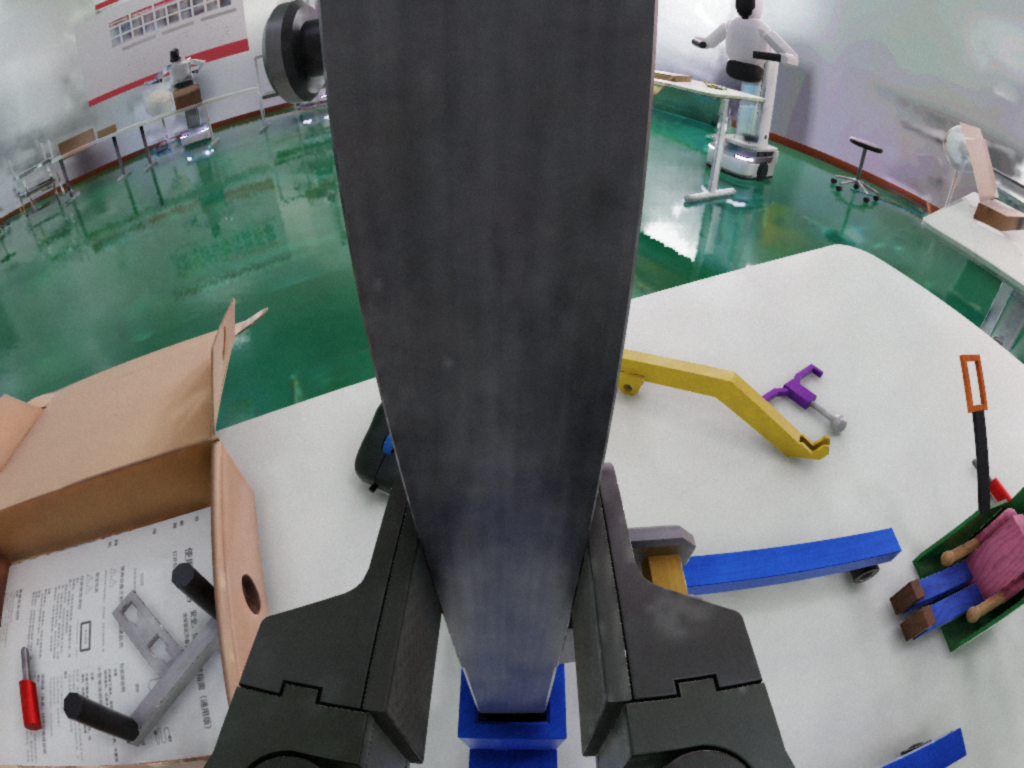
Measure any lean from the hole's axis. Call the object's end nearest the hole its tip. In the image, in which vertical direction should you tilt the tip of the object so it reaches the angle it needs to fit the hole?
Up
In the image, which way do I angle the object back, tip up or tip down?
Tip up
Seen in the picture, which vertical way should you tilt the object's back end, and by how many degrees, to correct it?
Down, 2°
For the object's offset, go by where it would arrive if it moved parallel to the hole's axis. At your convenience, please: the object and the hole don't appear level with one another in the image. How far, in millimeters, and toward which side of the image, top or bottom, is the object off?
Toward the top, 2.0 mm
